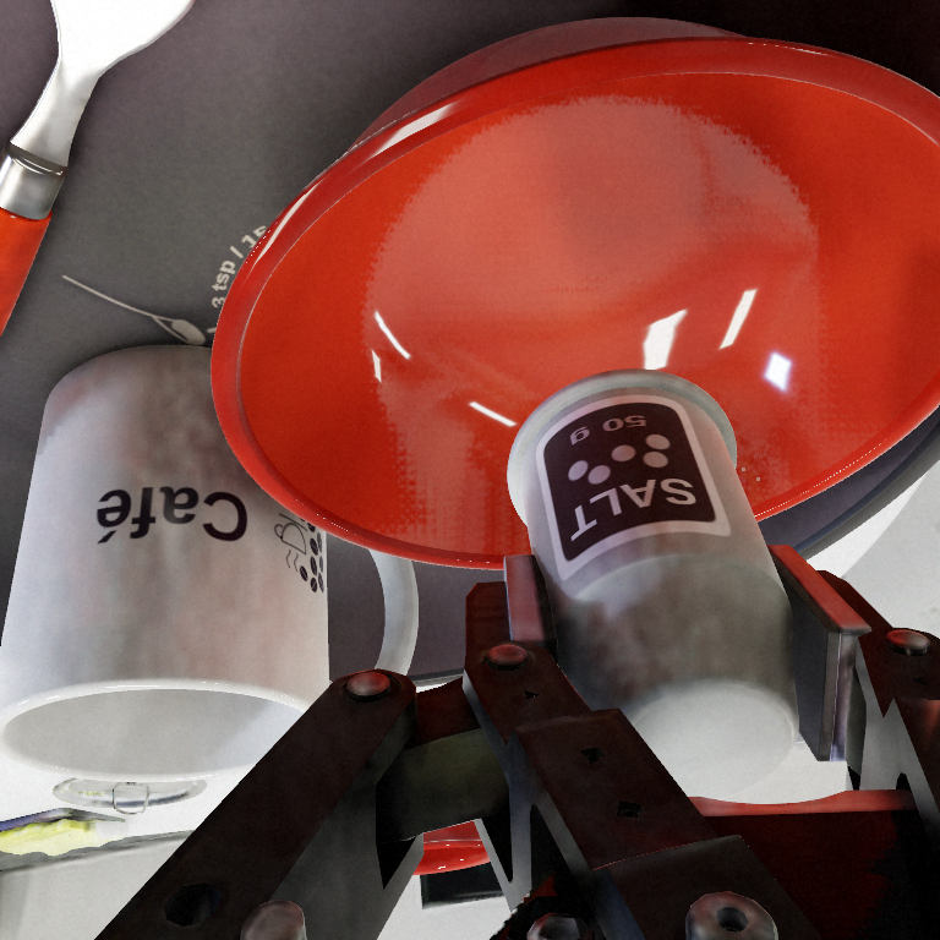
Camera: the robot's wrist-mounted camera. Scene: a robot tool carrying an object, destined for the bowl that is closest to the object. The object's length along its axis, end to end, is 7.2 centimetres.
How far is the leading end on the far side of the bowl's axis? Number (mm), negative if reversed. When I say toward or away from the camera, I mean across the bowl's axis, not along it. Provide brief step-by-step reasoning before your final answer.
Leading end at [619, 463], bowl at [603, 400]
Gap along the axis ≈ 15.4 mm
Pushed straight in, it lands at [605, 403]
Its miss has a component of 3.3 px away from the camera
Scale that way ≈ 2.68 px/mm
Offset = 3.3 / 2.68 = 1.2 mm
=> 1.2
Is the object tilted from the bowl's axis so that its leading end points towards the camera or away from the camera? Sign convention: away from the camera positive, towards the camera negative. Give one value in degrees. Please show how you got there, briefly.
If it were straight, the object would be seen about 59° from end-on
It's seen about 36° from end-on
Its tail end leans 59 - 36 = 23° towards the camera, so its leading end points away from the camera
=> 23
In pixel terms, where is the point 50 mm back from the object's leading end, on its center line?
[670, 642]
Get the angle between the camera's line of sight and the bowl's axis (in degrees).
55 degrees
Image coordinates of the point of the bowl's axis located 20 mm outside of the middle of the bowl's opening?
[621, 480]
